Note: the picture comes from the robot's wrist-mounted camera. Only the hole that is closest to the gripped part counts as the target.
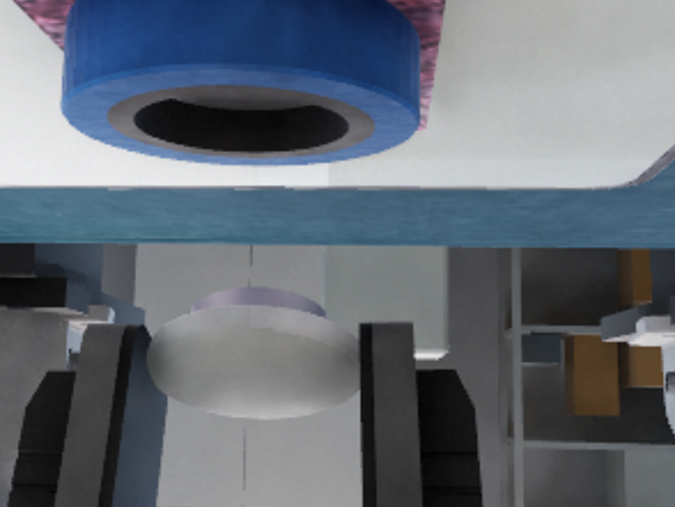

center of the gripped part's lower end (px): (258, 321)
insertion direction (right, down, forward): [0.02, -0.99, 0.16]
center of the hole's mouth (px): (241, 126)
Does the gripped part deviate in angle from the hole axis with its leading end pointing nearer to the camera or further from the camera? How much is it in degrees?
23° further
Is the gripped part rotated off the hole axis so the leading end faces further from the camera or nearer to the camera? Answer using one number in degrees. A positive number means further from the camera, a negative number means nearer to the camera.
23
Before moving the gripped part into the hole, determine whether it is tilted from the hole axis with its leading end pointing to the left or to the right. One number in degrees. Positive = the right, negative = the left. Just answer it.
1
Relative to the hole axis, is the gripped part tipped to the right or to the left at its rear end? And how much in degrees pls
1° left
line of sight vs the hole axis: 75°
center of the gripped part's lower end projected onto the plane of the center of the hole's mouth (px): (264, 126)
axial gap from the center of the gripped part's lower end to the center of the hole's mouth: 27.5 mm
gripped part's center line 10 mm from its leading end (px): (255, 389)
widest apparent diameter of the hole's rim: 215 px
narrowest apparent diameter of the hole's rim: 58 px
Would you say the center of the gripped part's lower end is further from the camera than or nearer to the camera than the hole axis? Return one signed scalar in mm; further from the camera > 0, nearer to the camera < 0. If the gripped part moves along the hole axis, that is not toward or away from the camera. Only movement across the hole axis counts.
-0.4
